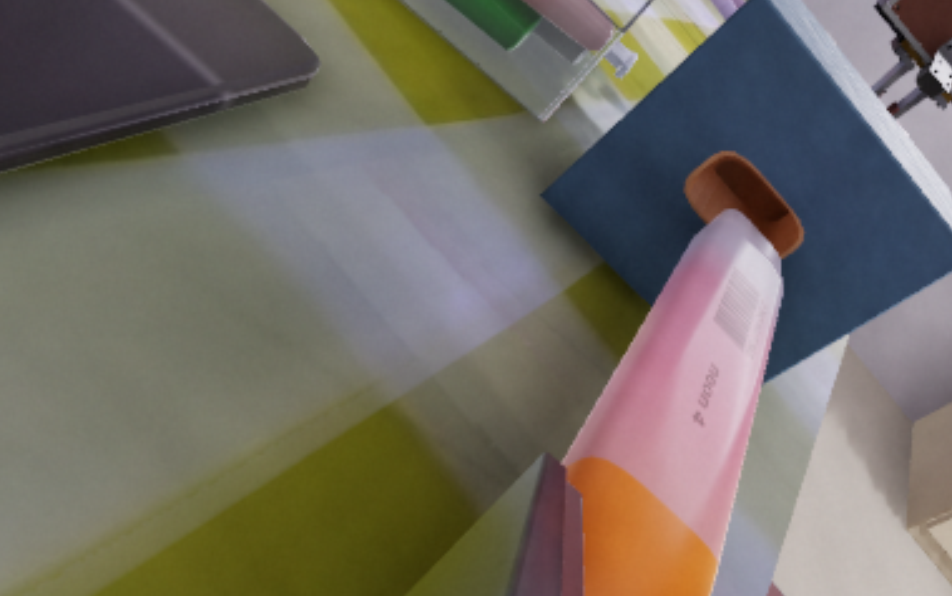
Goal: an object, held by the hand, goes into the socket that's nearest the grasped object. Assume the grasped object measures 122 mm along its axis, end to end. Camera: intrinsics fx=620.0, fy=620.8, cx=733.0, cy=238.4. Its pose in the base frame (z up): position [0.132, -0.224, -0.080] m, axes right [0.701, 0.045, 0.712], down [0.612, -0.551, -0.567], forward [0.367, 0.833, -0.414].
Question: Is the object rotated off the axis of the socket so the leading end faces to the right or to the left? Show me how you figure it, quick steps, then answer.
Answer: Leading end at x=746, y=243
50 mm back along its center line: x=699, y=364
If it were straight, that would be at x=708, y=362
The difference has a component of 8.2 px to the left
At about 5.32 px/mm, that's 8.2 / 5.32 = 1.5 mm
Its rear end leans asin(1.5 / 50) = 2° that way, so its leading end points to the right
Final answer: Right
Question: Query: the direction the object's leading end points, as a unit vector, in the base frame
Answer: [0.18, 0.98, 0.04]
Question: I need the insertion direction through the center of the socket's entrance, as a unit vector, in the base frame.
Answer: [0.17, 0.99, 0.00]
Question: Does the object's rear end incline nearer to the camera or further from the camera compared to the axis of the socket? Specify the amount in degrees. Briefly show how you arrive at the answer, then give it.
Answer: If it were straight, the object would be seen about 28° from end-on
It's seen about 29° from end-on
Its rear end leans 29 - 28 = 1° further from the camera, so its leading end points nearer to the camera
Final answer: Further, 1°
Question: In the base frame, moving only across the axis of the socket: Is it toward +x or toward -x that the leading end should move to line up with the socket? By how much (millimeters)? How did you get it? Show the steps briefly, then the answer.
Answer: Move to the right ≈ -3.3 mm, along [0.86, -0.15, 0.49]
Move further from the camera ≈ -5.0 mm, along [0.49, -0.08, -0.87]
x: -3.3 × 0.86 + -5.0 × 0.49 = -5.3 mm
Final answer: -x, 5.3 mm
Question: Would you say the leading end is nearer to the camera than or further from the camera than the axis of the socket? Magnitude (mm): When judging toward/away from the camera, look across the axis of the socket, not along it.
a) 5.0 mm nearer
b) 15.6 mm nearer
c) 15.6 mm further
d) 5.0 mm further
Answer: d
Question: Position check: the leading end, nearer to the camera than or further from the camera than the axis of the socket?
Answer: Further
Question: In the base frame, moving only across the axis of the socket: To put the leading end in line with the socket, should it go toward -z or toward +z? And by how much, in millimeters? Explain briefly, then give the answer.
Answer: Move to the right ≈ -3.3 mm, along [0.86, -0.15, 0.49]
Move further from the camera ≈ -5.0 mm, along [0.49, -0.08, -0.87]
z: -3.3 × 0.49 + -5.0 × -0.87 = 2.7 mm
Final answer: +z, 2.7 mm
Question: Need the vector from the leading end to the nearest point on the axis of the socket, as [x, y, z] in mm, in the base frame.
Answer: [-5.3, 0.9, 2.7]
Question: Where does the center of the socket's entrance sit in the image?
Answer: x=744, y=212
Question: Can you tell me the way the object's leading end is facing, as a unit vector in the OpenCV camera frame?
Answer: [0.20, -0.45, 0.87]
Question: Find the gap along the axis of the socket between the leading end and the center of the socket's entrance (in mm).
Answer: 6.9 mm
